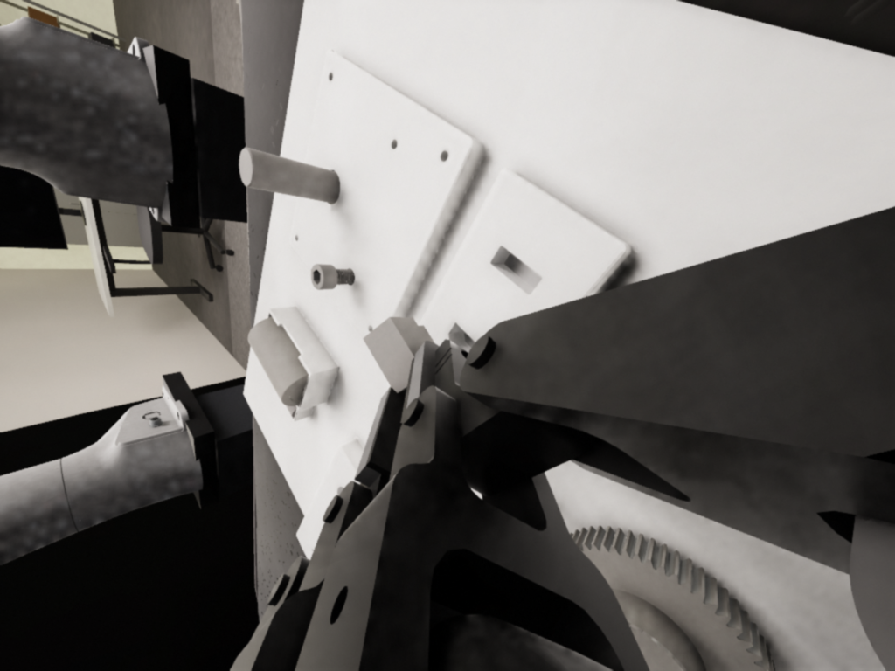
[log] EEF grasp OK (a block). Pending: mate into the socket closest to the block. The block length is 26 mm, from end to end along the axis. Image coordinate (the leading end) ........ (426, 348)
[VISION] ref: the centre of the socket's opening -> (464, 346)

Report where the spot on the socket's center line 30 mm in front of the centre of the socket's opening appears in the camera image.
(411, 362)
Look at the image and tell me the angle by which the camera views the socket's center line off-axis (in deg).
38°
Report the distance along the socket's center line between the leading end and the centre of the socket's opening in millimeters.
15 mm
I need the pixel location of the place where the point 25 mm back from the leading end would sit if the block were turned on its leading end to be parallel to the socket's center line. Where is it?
(374, 362)
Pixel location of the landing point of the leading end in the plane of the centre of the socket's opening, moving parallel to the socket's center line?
(450, 342)
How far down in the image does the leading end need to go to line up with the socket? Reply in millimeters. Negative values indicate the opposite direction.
3
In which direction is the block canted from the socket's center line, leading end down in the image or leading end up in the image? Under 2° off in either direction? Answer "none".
none
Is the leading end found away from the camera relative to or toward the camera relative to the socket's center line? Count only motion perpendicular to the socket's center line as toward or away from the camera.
away
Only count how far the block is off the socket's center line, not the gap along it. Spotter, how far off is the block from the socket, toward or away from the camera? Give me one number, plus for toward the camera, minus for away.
-7 mm
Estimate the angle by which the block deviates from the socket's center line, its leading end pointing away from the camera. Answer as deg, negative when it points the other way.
20
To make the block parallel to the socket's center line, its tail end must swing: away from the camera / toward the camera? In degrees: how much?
away, 20°
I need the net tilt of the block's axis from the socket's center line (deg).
20°
